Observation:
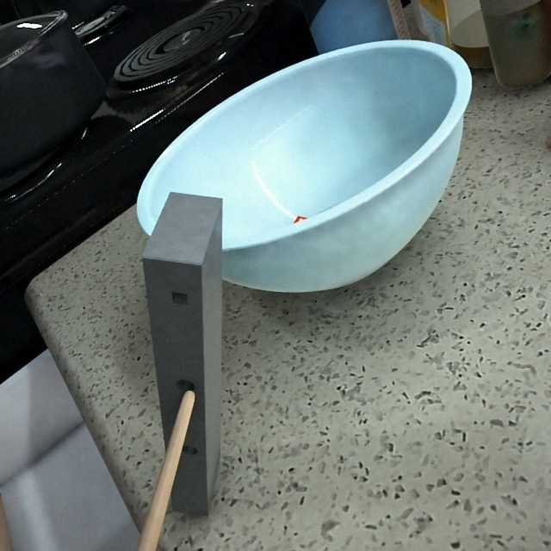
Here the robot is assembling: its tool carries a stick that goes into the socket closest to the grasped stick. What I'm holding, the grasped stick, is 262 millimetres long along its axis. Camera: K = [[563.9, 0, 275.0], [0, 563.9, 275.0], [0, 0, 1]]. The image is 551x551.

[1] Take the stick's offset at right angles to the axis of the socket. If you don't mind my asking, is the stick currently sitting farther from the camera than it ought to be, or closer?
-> closer
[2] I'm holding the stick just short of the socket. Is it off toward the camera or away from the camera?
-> It's off toward the camera.
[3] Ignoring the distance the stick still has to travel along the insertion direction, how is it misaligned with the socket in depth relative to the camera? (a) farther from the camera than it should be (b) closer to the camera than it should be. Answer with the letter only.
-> b
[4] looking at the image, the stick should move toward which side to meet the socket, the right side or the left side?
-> the left side
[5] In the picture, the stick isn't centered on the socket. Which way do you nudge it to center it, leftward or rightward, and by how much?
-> Leftward, 2.1 mm
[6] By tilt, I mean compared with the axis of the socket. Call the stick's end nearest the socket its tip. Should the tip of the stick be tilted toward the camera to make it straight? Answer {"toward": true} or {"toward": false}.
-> {"toward": false}
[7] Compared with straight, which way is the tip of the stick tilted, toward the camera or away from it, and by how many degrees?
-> Toward the camera, 24°
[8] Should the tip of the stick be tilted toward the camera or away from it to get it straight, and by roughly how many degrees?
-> Away from the camera, 24°
